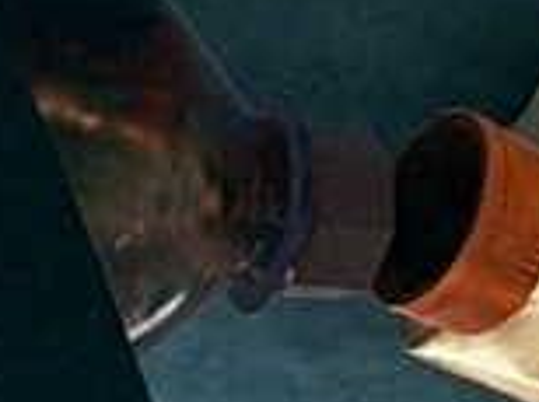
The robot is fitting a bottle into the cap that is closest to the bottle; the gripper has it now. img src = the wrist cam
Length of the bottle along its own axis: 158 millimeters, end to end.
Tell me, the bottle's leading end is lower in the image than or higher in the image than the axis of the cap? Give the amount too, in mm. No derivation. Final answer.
5.3 mm lower
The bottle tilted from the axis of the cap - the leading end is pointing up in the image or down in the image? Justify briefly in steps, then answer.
Leading end at (354, 214)
30 mm back along its center line: (164, 192)
If it were straight, that would be at (178, 137)
The difference has a component of 55.9 px down in the image
At about 7.25 px/mm, that's 55.9 / 7.25 = 7.7 mm
Its tail end leans asin(7.7 / 30) = 15° that way, so its leading end points up in the image
So: up
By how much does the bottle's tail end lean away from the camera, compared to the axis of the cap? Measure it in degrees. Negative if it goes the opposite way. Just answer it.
-3
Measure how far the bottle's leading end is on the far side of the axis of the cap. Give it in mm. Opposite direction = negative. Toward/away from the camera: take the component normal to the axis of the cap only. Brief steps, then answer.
Leading end at (354, 214), cap at (423, 206)
Gap along the axis ≈ 8.4 mm
Pushed straight in, it lands at (398, 234)
Its miss has a component of 11.9 px away from the camera
Scale that way ≈ 3.23 px/mm
Offset = 11.9 / 3.23 = 3.7 mm
So: +3.7
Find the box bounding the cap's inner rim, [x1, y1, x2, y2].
[371, 120, 480, 294]
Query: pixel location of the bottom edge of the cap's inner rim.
(384, 291)
